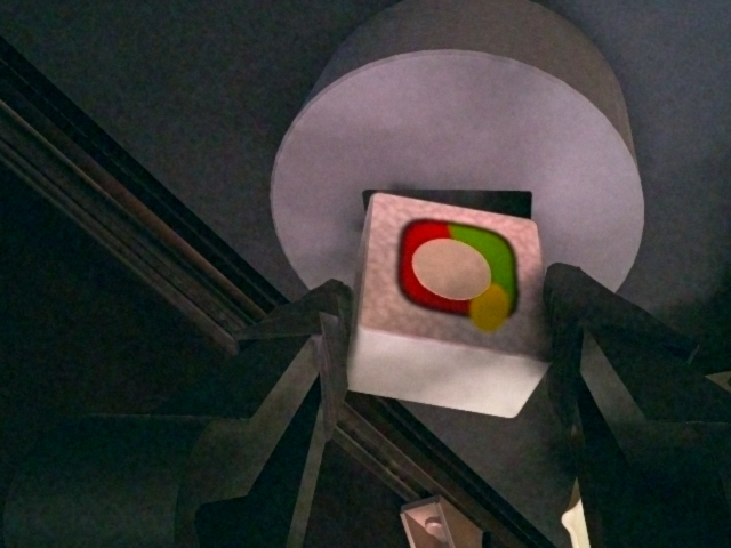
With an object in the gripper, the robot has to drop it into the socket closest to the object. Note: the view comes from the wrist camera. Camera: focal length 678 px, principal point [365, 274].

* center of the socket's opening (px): [446, 230]
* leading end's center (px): [444, 236]
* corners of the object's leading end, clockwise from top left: [372, 188], [538, 219], [508, 279], [358, 252]
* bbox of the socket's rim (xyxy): [361, 188, 532, 270]
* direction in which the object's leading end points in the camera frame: [0.09, -0.75, 0.65]
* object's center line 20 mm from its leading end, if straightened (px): [433, 295]
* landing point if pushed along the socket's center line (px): [447, 222]
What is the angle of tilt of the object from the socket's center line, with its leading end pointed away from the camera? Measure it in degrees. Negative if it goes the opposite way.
-8
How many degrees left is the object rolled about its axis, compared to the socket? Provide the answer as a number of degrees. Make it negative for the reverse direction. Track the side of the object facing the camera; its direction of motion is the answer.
-17
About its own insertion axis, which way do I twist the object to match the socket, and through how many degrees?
Counterclockwise, through 17 degrees.
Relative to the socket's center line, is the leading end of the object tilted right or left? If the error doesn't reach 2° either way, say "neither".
left
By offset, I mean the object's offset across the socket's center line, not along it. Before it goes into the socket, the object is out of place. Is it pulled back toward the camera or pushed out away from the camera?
Pulled back
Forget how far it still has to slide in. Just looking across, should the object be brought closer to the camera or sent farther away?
farther away
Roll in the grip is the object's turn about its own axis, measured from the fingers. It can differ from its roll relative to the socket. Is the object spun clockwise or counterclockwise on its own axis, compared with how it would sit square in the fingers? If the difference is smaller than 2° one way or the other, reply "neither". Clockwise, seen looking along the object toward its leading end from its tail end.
clockwise
